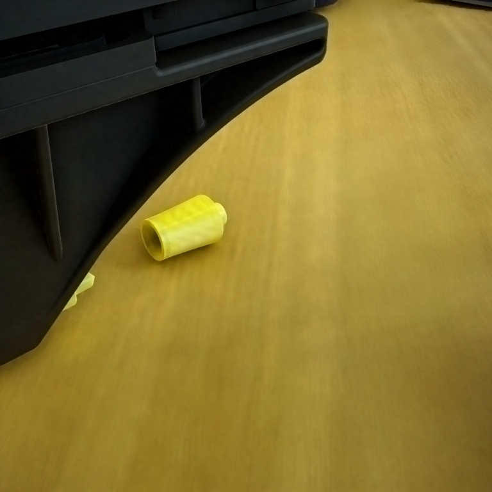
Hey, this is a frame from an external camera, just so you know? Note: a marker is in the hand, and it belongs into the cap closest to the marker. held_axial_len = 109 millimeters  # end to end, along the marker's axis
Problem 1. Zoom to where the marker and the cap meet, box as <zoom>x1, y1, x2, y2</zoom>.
<zoom>60, 190, 220, 350</zoom>
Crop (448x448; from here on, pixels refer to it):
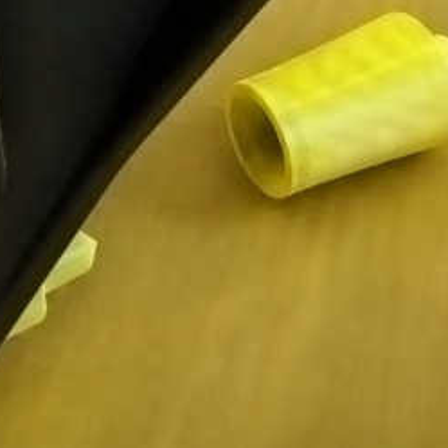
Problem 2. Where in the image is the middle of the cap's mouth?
(257,141)
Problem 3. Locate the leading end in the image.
(96,241)
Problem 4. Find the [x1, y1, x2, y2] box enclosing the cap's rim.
[230, 93, 284, 188]
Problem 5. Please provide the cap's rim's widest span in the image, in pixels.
101
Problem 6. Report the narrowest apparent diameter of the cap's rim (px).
41
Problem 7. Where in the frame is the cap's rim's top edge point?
(237,94)
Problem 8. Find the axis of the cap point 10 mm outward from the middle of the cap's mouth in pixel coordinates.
(186,169)
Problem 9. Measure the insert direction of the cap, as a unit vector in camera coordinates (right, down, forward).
[0.77, -0.35, 0.54]
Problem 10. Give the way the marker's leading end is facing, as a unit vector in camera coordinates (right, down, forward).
[0.76, -0.35, 0.56]
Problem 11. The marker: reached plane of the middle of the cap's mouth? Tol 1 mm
no
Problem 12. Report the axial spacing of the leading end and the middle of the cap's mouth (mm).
26
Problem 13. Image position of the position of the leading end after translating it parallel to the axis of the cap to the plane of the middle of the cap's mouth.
(291,161)
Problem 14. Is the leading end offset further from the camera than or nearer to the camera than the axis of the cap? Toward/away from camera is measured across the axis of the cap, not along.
nearer
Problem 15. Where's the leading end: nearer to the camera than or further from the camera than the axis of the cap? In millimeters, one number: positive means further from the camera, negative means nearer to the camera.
-7
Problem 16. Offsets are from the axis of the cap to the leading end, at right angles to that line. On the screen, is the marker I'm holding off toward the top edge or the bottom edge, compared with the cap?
bottom
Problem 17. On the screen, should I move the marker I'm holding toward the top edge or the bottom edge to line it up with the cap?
top
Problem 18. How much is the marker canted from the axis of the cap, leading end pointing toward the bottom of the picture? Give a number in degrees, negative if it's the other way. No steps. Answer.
0.1
